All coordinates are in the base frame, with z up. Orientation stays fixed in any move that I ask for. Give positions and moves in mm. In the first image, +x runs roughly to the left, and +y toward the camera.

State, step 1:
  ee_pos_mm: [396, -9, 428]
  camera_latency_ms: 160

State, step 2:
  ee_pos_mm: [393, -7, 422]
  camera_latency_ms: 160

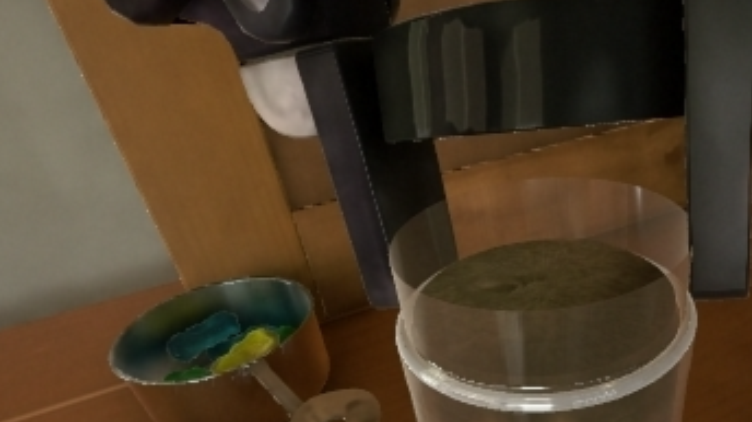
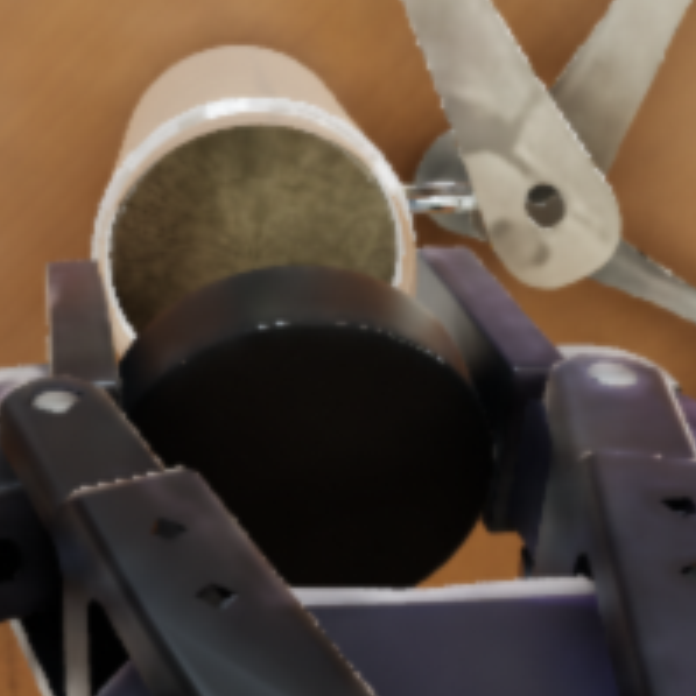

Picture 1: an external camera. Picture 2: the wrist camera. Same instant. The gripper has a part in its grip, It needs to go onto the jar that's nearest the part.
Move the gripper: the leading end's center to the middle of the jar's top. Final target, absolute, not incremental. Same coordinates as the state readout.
[397, 8, 404]
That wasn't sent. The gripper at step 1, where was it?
[396, -9, 428]
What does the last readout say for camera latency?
160 ms
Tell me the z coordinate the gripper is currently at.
422
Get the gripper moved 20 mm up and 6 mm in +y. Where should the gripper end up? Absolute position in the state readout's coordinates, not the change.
[393, -1, 442]
